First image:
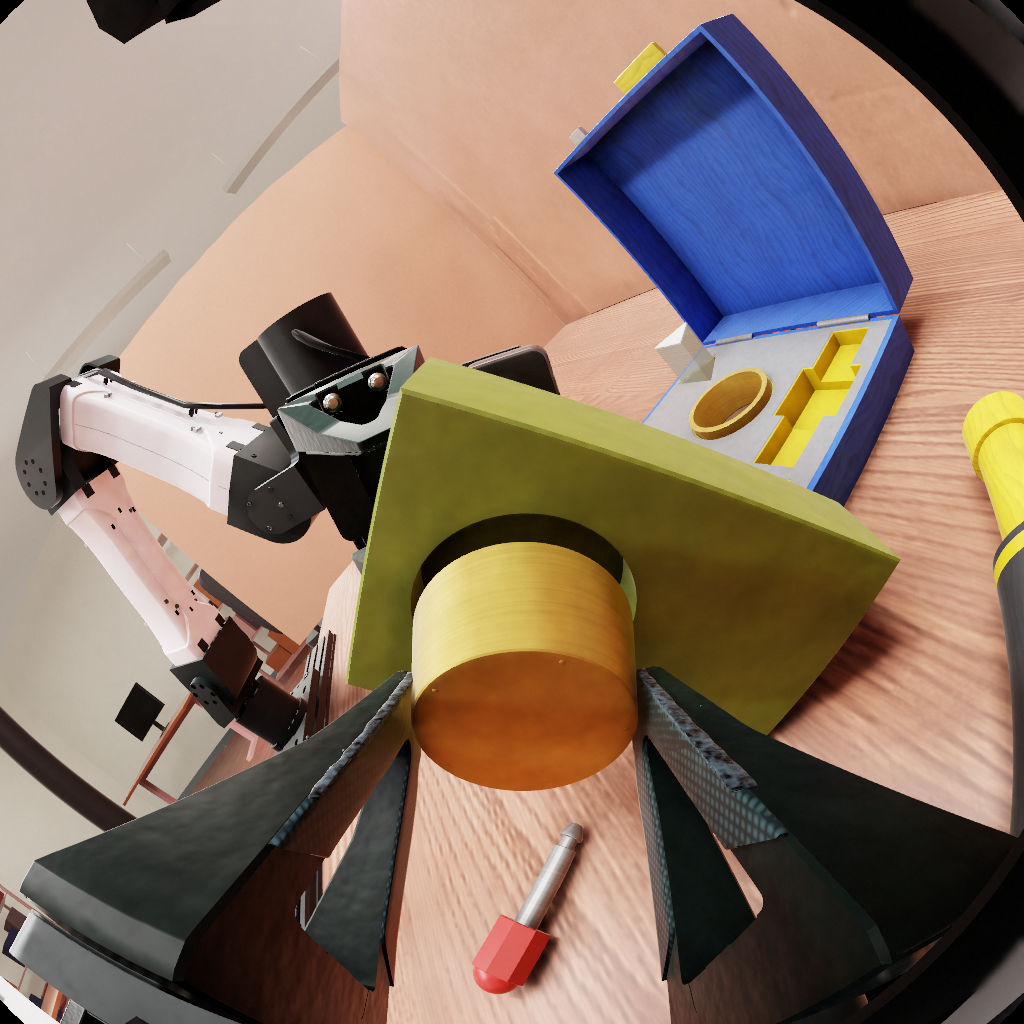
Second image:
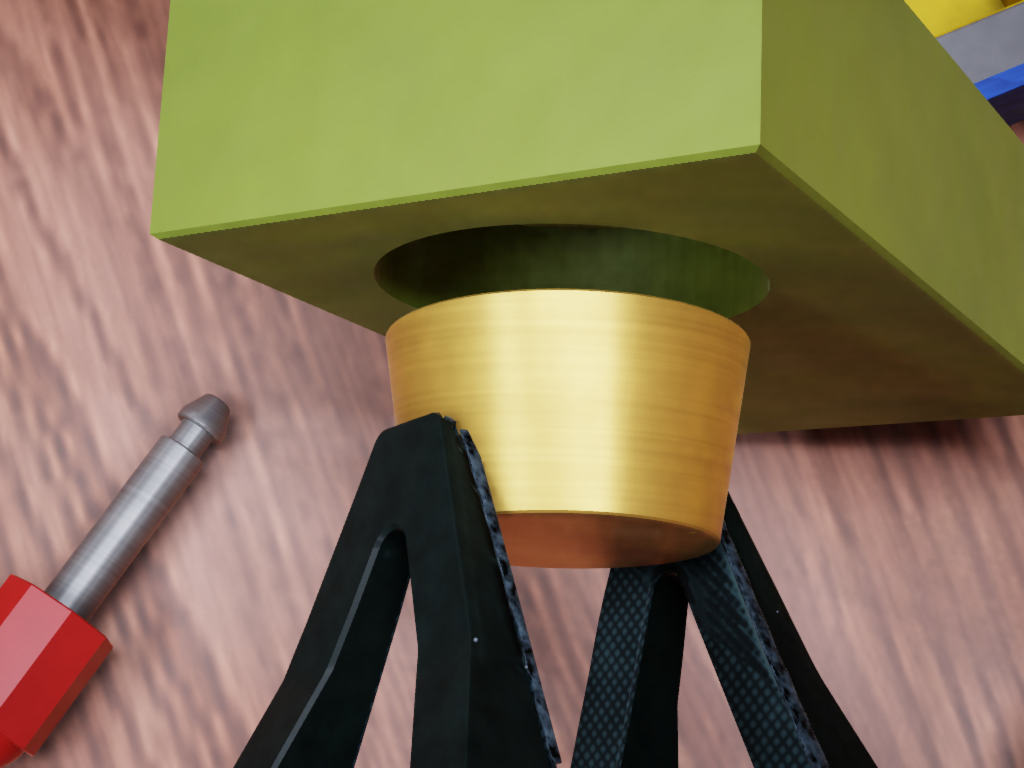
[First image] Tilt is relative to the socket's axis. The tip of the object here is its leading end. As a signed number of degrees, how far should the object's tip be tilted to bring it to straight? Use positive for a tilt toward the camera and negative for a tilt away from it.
+2°

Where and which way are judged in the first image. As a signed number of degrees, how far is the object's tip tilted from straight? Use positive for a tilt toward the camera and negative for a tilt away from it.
-2°
